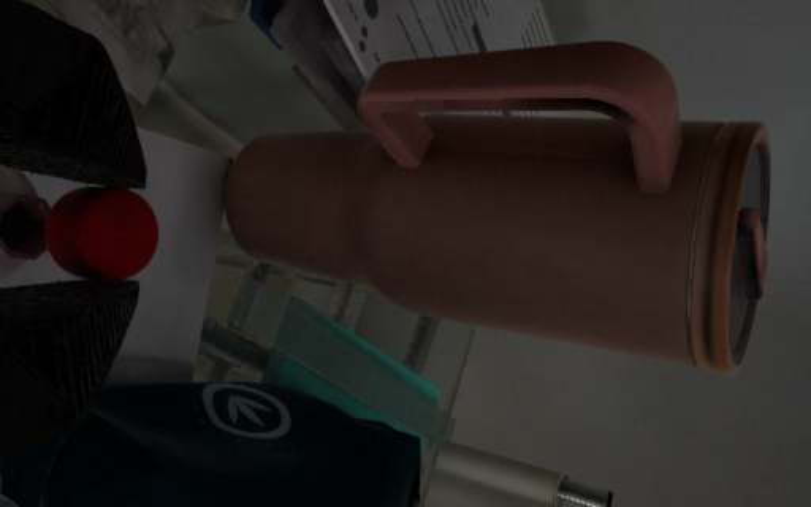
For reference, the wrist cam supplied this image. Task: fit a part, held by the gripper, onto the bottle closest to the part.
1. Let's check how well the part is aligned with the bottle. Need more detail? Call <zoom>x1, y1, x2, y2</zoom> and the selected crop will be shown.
<zoom>0, 160, 200, 360</zoom>
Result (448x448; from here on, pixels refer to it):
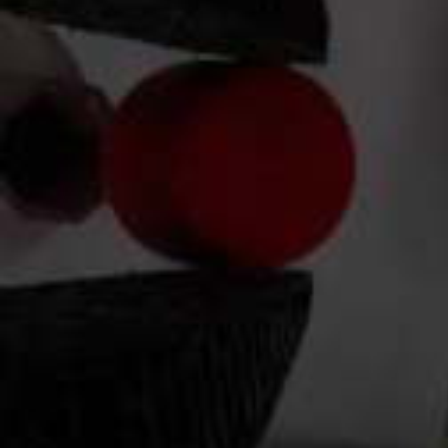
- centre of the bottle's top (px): (61, 151)
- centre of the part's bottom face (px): (195, 163)
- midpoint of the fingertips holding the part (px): (284, 166)
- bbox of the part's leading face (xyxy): [95, 61, 285, 264]
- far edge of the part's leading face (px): (285, 176)
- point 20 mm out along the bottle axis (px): (153, 165)
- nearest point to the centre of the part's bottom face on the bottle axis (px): (175, 169)
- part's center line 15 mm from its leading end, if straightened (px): (273, 174)
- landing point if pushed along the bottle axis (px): (81, 145)
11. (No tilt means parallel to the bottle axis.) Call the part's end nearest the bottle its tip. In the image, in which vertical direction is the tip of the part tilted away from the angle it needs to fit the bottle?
Down
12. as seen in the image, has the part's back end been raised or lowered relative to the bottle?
it's been raised.
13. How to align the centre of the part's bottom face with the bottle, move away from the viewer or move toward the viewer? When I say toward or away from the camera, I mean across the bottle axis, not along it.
toward
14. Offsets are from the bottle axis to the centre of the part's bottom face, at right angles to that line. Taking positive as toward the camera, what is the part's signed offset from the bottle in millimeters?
-2.4 mm
